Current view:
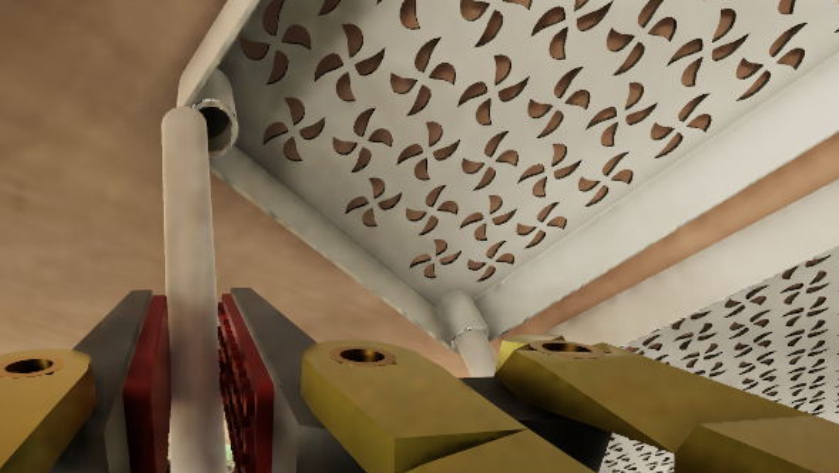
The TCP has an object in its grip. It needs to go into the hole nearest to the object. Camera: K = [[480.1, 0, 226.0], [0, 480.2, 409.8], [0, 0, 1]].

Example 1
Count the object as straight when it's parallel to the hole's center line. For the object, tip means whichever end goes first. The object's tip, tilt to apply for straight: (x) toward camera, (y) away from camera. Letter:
y
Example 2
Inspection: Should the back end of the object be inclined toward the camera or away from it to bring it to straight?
The back end should be inclined 20° toward the camera.
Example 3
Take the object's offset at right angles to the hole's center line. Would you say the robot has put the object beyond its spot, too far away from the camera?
No
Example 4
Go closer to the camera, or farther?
Farther.
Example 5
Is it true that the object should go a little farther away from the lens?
Yes
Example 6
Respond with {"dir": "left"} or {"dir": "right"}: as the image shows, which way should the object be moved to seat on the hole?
{"dir": "right"}
